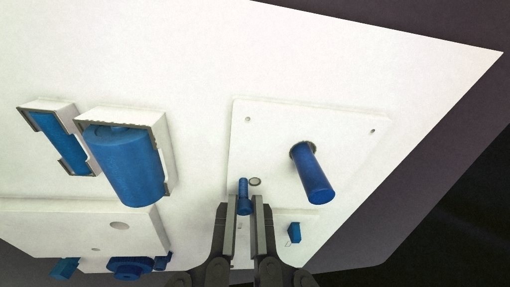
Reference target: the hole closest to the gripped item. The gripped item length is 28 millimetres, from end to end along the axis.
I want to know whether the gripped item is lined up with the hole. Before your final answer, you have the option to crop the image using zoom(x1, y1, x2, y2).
zoom(200, 150, 300, 250)
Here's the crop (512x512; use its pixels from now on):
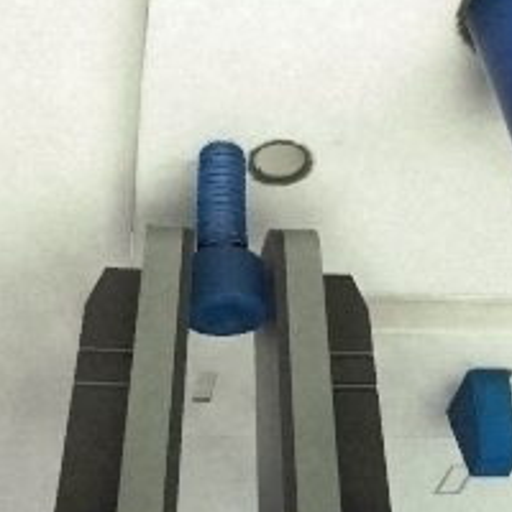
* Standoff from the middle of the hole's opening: 0.8 mm
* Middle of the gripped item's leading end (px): x=222, y=155
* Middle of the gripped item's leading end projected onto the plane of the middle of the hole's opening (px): x=222, y=151

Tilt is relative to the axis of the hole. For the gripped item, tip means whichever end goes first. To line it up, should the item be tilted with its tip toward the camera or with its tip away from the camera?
Tilt it 3.6° with its tip away from the camera.

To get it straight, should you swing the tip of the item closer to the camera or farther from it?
farther
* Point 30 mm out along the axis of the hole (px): x=291, y=329
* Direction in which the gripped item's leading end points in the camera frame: [-0.07, -0.65, 0.75]
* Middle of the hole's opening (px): x=279, y=163
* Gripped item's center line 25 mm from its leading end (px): x=224, y=297

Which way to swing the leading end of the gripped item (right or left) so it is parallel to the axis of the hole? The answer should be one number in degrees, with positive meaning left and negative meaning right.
-0.4

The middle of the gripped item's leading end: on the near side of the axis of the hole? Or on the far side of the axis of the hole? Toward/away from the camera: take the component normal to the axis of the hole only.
Near side

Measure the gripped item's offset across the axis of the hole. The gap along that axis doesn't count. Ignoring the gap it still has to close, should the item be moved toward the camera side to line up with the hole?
No
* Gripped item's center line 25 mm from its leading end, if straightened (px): x=223, y=292
